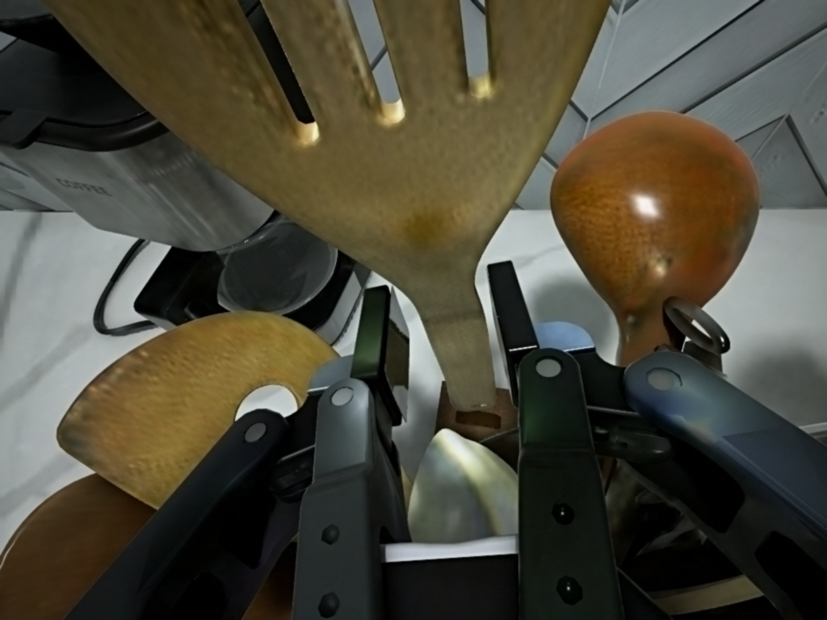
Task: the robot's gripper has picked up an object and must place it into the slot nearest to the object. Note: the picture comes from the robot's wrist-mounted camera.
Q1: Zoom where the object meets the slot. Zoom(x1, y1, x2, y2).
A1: zoom(430, 320, 560, 450)
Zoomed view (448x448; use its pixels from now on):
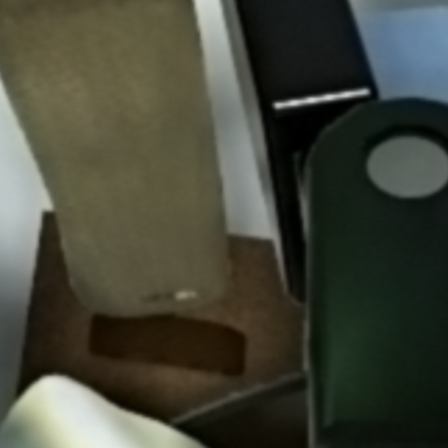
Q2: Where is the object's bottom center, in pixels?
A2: x=161, y=299
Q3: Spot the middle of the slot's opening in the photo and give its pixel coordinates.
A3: x=167, y=340
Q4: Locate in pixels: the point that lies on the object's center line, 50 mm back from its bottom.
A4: x=143, y=243
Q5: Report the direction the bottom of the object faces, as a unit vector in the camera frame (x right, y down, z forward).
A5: [0.20, 0.40, 0.90]
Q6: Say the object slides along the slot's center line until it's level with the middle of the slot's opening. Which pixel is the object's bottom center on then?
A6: x=160, y=318
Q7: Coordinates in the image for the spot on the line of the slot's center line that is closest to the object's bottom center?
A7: x=168, y=322
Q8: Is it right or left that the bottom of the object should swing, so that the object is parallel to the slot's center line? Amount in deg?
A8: Left, 4.9 degrees
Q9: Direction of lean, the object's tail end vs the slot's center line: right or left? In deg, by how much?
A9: Left, 4.9 degrees
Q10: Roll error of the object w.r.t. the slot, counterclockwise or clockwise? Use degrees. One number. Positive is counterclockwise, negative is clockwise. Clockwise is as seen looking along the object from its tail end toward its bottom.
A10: 14.1
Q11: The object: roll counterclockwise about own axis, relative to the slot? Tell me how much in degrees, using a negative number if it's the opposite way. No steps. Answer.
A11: 14.1
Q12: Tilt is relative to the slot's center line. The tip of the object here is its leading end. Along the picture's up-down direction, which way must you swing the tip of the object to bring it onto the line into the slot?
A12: Downward
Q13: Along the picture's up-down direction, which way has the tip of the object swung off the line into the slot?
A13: Upward
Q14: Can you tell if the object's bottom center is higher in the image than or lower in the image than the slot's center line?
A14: Higher
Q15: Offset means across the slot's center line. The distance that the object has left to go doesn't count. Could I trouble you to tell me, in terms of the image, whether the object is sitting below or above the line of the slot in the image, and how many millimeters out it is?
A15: Above, 5 mm
